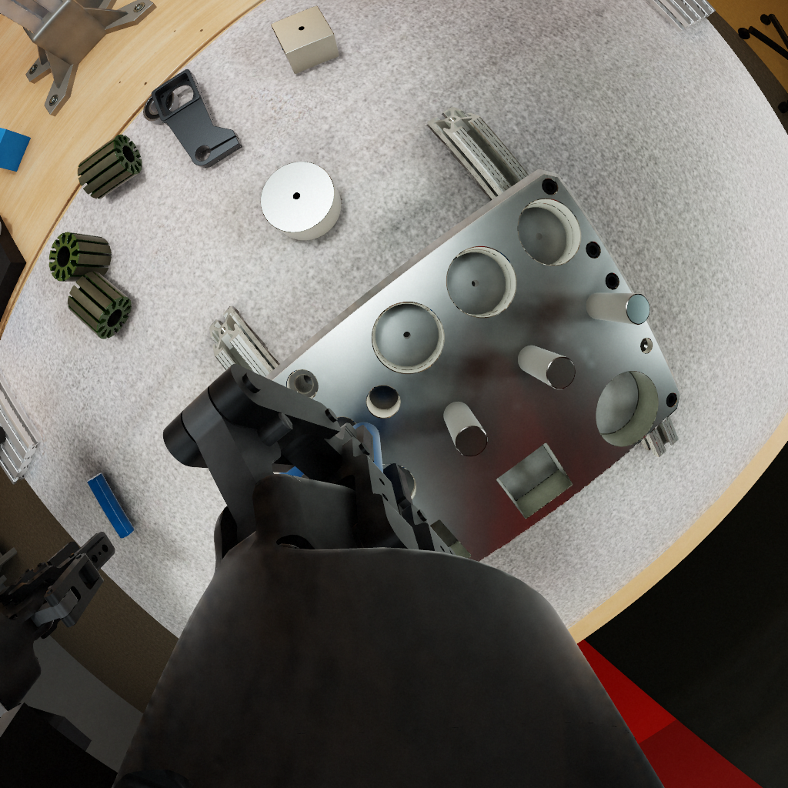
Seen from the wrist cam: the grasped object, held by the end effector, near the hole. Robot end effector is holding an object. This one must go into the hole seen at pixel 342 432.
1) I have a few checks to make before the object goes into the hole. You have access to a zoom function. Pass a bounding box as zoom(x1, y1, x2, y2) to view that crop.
zoom(300, 350, 450, 500)
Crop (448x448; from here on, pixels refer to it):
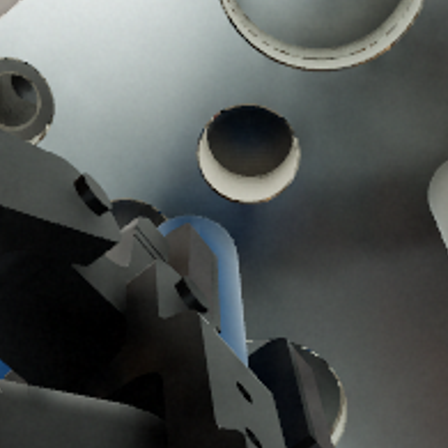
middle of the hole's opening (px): (127, 246)
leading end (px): (190, 259)
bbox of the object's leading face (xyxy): [142, 214, 237, 303]
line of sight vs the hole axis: 20°
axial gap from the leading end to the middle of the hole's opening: 1.3 mm
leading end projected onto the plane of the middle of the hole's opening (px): (190, 256)
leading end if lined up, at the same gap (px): (126, 248)
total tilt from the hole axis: 4°
